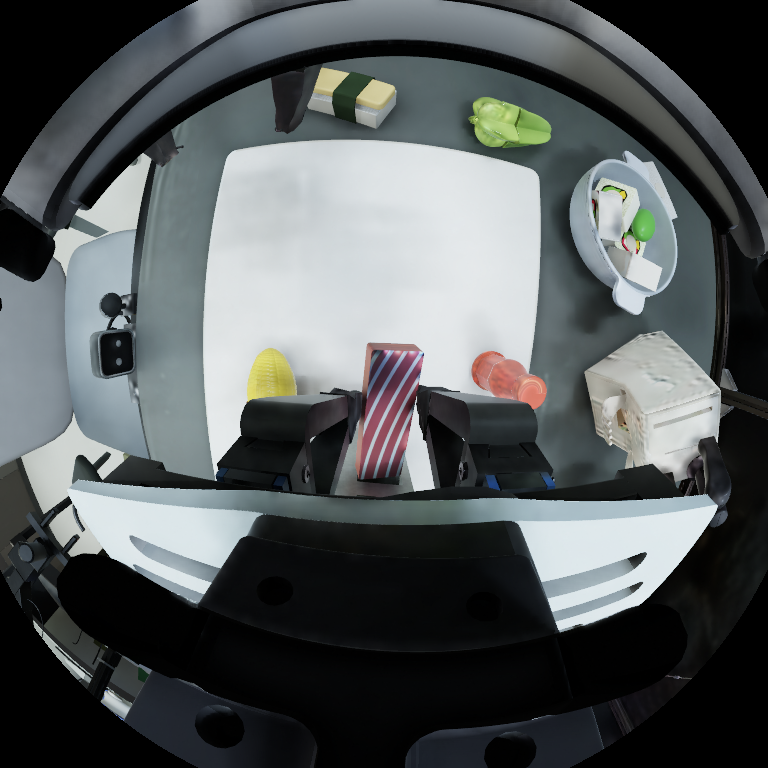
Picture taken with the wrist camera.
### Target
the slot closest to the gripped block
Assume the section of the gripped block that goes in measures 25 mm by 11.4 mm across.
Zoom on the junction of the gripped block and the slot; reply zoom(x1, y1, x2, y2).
zoom(260, 350, 450, 540)
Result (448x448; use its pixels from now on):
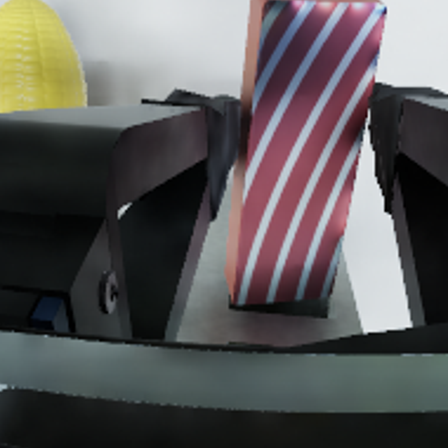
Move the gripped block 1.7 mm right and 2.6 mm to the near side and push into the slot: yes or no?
No. Tilt the gripped block's back end 12 degrees to the far side, pivoting on its leading end. Twist it 14 degrees clockwise, as seen from its back end. Then make that move, and guide it straight in.
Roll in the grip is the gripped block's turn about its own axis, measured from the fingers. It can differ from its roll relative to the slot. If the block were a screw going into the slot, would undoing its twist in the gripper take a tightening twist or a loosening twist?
It would take a tightening twist of 17 degrees.
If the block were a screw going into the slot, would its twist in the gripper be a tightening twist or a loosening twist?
It would be a loosening twist of 17 degrees.
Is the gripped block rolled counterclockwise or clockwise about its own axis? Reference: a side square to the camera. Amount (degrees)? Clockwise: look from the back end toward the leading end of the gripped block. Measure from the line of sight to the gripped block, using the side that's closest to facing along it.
19 degrees counterclockwise
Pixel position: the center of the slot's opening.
[282, 301]
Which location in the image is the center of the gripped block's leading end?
[277, 287]
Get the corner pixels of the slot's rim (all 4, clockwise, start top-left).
[230, 283], [332, 293], [337, 319], [228, 309]
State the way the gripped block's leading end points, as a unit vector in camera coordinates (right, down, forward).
[-0.12, 0.90, 0.42]
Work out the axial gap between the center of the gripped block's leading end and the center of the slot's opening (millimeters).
2.3
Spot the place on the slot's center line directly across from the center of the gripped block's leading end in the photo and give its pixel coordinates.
[283, 293]
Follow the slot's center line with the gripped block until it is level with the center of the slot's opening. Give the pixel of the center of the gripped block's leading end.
[276, 295]
